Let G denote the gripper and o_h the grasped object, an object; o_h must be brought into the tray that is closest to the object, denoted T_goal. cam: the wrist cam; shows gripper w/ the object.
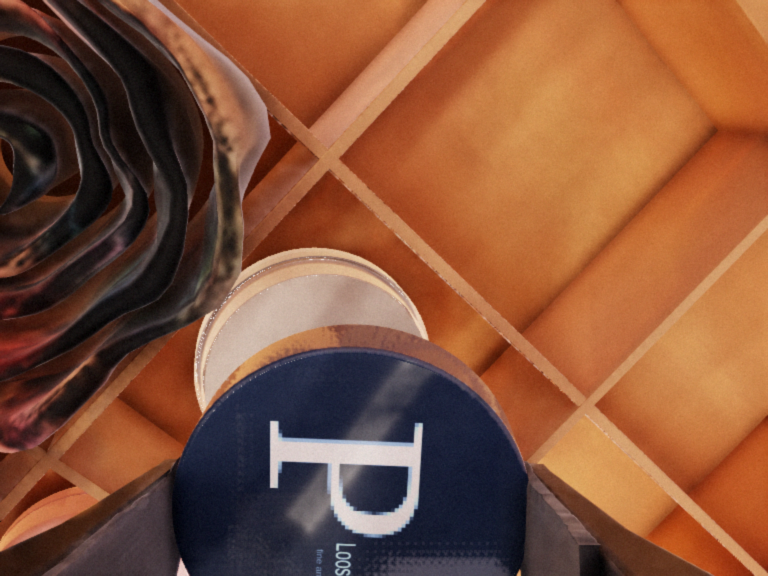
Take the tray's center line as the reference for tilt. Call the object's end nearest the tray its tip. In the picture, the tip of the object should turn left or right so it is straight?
left

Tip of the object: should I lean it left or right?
Left.

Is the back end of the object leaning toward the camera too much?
Yes

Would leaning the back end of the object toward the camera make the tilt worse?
Yes

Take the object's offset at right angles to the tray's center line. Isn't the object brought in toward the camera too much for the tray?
No

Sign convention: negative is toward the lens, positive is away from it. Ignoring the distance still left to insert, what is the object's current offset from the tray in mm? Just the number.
1.5
